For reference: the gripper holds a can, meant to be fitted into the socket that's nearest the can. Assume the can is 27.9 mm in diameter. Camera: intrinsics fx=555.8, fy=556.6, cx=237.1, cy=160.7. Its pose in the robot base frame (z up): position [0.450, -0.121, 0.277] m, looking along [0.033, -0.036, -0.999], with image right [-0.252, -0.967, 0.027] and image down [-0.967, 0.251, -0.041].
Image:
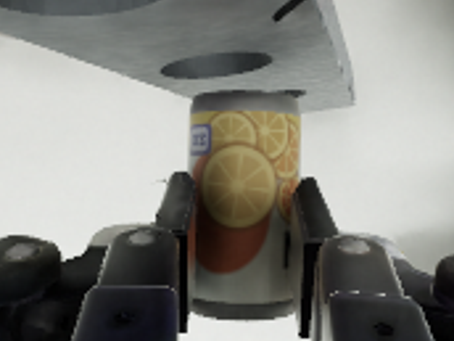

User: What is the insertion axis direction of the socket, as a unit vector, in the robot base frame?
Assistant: [0.99, -0.14, 0.00]
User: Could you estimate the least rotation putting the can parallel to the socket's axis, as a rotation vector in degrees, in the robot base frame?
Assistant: [0, 0, 8]
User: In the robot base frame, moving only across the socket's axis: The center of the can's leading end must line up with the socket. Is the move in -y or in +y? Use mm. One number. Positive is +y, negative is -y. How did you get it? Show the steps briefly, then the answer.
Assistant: Move right ≈ -6.1 mm, along [-0.14, -0.99, 0.04]
Move away from the camera ≈ 3.4 mm, along [0.00, -0.04, -1.00]
y: -6.1 × -0.99 + 3.4 × -0.04 = 5.9 mm
Answer: 5.9
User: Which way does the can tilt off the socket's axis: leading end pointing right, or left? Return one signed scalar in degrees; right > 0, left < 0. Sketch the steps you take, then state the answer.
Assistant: Leading end at (245, 99)
50 mm back along its center line: (241, 304)
If it were straight, that would be at (268, 302)
The difference has a component of 27.8 px left
At about 4.12 px/mm, that's 27.8 / 4.12 = 6.7 mm
Its rear end leans asin(6.7 / 50) = 8° that way, so its leading end points right
Answer: 8
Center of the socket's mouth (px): (216, 66)
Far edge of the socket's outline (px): (219, 77)
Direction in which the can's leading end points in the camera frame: [0.02, -1.00, 0.05]
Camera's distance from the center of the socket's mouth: 14.3 cm
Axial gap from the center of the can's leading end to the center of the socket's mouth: 9.5 mm
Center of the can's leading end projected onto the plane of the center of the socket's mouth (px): (240, 60)
